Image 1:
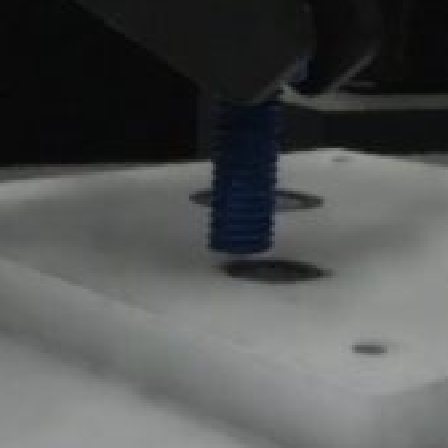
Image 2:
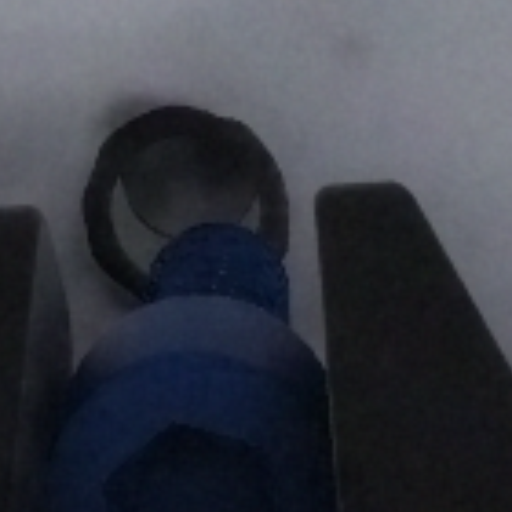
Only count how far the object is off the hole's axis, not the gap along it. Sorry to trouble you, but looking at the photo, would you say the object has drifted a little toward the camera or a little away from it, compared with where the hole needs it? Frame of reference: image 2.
away

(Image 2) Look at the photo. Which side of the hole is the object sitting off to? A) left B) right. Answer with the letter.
B

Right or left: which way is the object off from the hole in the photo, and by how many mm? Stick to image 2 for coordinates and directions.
Right, 2.3 mm
